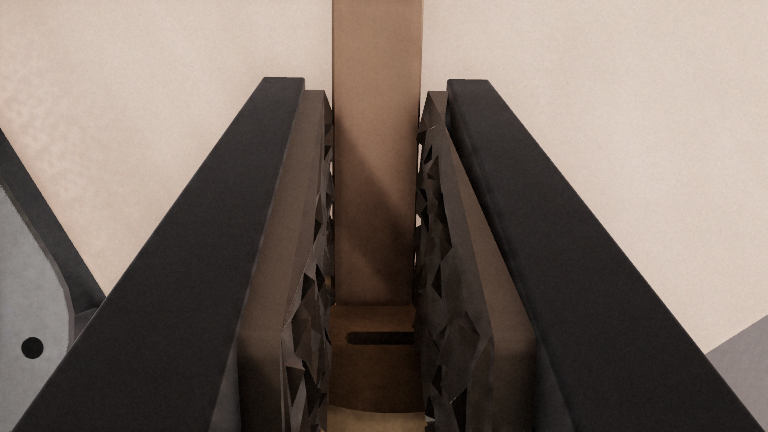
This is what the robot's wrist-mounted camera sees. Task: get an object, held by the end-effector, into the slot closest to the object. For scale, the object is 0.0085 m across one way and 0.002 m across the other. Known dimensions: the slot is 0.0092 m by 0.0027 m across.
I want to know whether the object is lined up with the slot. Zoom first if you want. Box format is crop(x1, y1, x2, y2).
crop(110, 0, 520, 410)
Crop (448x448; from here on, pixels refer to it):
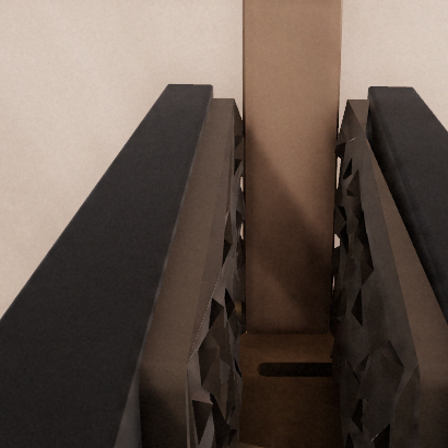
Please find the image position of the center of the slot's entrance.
(305, 369)
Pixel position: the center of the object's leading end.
(287, 333)
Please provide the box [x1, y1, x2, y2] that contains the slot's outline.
[256, 362, 353, 376]
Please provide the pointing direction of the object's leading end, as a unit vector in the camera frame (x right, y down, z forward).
[-0.02, 0.94, 0.35]
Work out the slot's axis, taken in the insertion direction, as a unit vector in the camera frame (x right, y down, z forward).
[-0.02, 0.93, 0.37]
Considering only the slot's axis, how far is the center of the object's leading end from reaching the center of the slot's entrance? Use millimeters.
2.8 mm
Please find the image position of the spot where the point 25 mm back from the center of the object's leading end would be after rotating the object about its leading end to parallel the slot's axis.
(292, 74)
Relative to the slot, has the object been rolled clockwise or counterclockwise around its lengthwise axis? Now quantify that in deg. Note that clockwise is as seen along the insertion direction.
Counterclockwise, 1 degree
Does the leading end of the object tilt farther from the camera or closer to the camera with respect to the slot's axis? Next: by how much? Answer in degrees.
Closer, 1 degree
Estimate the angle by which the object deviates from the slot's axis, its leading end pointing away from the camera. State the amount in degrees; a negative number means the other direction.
-1
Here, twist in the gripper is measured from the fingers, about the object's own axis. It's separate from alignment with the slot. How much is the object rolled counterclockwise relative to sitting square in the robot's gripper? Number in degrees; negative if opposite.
2
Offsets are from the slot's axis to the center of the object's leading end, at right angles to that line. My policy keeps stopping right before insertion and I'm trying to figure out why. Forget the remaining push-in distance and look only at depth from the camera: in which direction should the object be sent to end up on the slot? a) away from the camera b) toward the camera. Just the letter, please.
b
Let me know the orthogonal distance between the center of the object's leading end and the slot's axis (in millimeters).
2.7 mm
